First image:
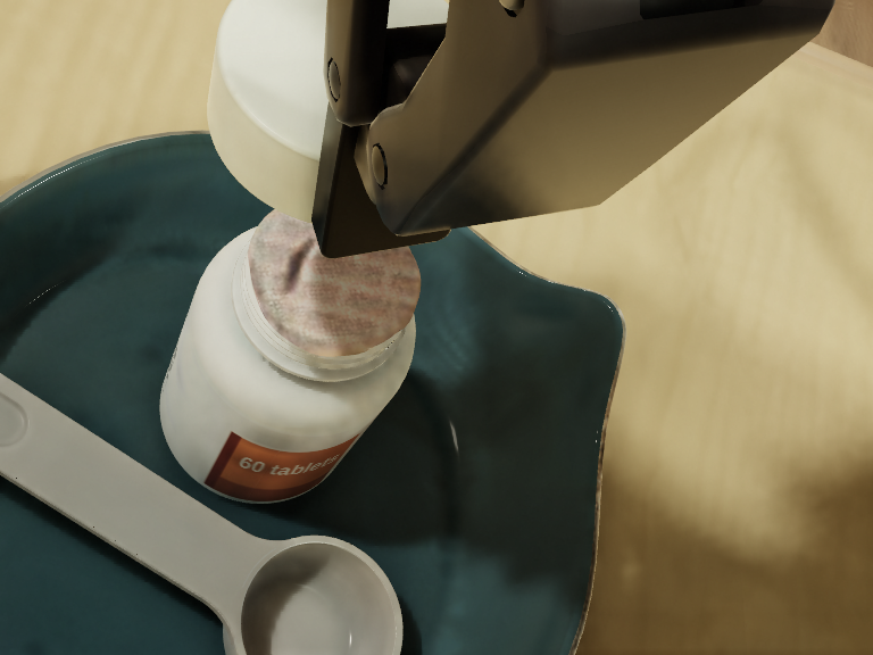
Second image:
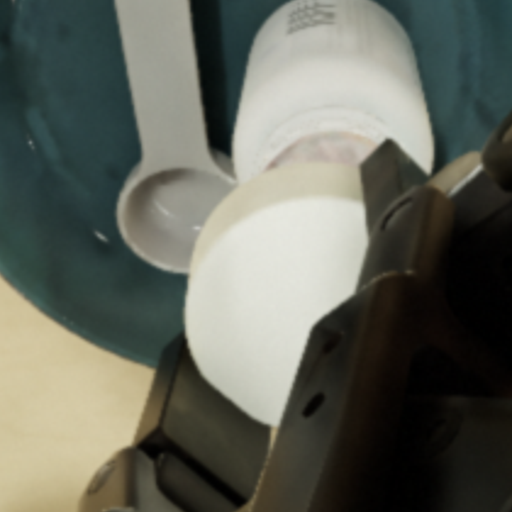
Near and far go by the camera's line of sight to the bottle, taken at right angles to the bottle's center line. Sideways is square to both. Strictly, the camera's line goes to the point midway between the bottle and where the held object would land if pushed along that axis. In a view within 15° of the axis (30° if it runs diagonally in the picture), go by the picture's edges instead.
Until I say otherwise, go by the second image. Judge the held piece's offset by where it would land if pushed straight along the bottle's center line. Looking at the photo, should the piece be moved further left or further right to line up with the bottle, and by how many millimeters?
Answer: Further right, 3.8 mm
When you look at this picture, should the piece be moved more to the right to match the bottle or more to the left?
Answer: right
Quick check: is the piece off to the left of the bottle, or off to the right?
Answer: It's off to the left.
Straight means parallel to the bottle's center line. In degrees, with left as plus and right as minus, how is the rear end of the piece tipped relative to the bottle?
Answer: -3°
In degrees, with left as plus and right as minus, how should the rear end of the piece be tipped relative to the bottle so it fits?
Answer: +3°
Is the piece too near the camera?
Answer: Yes
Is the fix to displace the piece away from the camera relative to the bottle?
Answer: Yes
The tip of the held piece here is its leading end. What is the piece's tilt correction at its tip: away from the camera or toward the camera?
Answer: The tip needs 7° toward the camera.
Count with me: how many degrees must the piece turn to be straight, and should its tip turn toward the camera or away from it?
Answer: 7 degrees, toward the camera.
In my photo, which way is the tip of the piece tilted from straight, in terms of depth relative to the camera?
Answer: Away from the camera
